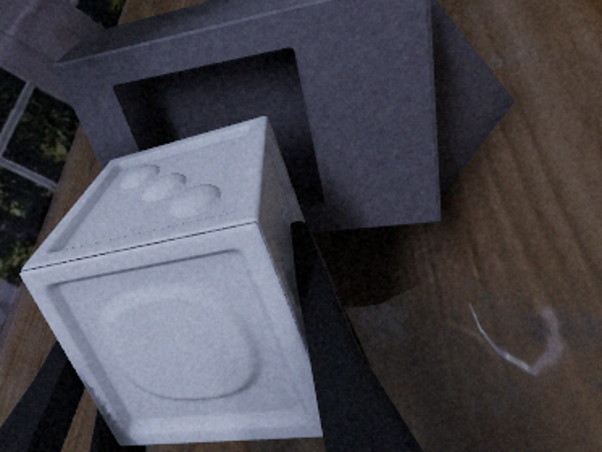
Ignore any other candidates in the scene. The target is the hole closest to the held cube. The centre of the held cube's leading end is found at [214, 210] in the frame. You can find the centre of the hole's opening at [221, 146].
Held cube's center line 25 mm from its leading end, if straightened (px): [202, 274]

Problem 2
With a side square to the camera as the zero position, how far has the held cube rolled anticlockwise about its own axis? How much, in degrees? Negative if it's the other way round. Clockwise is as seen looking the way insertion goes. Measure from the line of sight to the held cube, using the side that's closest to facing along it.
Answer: 33
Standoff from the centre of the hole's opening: 5.4 mm

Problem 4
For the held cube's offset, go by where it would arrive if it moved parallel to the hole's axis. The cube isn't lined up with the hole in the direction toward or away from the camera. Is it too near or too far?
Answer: Too far

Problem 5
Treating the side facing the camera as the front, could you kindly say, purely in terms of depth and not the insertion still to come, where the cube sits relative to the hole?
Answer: Behind it
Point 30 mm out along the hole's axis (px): [207, 214]
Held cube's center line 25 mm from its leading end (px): [200, 262]
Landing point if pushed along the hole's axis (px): [216, 199]

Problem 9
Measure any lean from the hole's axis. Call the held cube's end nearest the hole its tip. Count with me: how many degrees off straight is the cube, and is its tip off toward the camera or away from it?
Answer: 9 degrees, away from the camera.

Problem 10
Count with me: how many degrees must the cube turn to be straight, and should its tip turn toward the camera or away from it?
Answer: 9 degrees, toward the camera.

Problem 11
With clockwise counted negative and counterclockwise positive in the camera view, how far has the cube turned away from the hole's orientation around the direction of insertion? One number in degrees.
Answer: +6°

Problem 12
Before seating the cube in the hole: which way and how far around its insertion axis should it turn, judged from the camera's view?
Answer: clockwise 6°
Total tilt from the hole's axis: 9°
